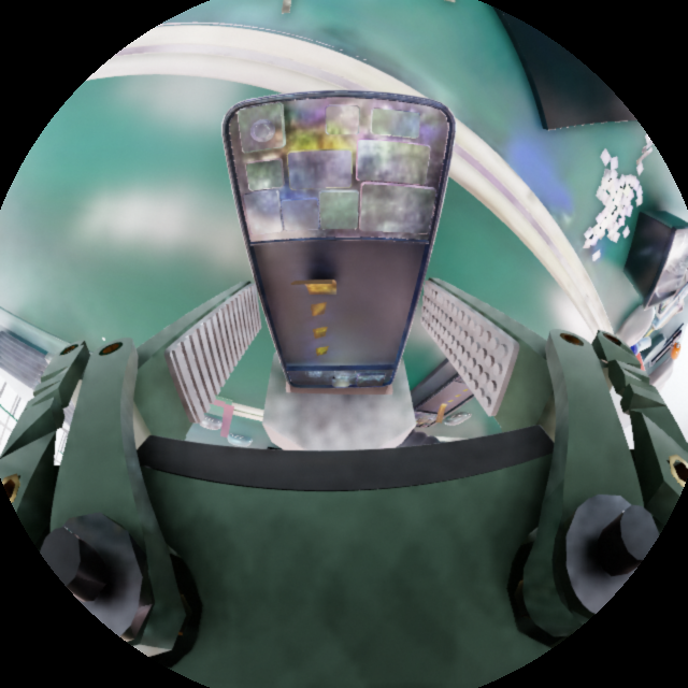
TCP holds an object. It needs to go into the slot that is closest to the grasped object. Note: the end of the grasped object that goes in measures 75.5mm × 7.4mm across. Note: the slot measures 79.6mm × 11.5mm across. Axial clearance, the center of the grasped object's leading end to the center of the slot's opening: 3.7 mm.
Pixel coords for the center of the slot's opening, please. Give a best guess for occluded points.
[339, 387]
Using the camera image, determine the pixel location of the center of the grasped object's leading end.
[340, 384]
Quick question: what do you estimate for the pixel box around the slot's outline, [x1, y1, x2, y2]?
[285, 379, 393, 394]
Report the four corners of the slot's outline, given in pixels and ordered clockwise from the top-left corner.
[286, 379], [391, 381], [393, 394], [285, 392]
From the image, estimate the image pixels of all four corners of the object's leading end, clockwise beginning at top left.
[295, 380], [385, 379], [386, 388], [294, 389]
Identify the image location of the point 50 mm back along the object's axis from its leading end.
[340, 341]
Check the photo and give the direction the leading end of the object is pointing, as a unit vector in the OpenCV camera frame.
[-0.01, 0.62, 0.79]
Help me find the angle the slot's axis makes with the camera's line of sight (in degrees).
32°
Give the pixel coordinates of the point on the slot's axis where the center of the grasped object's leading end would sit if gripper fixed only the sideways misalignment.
[340, 384]
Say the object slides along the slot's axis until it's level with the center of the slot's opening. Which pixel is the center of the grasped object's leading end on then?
[340, 387]
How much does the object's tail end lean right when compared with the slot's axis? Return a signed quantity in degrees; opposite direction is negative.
-4
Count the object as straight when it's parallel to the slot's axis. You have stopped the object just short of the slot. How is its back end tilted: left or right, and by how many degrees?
Left, 4°
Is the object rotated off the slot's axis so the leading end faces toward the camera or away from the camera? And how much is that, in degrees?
Away, 4°
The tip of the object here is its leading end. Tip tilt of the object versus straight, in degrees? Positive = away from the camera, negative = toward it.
+4°
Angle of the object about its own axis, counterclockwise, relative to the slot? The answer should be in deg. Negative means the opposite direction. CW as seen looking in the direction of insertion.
0
